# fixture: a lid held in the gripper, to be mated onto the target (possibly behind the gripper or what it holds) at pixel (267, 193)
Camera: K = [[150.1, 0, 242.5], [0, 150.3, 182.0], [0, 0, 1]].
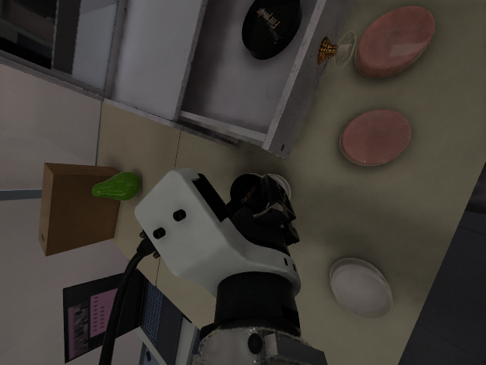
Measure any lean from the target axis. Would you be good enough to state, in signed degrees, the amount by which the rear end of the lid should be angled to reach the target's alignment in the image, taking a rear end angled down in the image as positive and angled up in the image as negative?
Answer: -7°
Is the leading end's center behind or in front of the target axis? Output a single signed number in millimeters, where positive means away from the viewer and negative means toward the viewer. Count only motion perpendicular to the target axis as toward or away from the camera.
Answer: 18.7
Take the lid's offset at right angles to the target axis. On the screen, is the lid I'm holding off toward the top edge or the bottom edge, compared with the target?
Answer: top
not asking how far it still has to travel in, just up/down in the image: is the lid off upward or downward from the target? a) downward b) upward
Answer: b
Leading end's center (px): (251, 193)
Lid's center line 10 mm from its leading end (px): (249, 194)
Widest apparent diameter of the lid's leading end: 40 px
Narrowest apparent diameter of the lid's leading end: 37 px
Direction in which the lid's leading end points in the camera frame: [0.36, -0.10, 0.93]
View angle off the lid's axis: 20°
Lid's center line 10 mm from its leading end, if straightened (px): (248, 193)
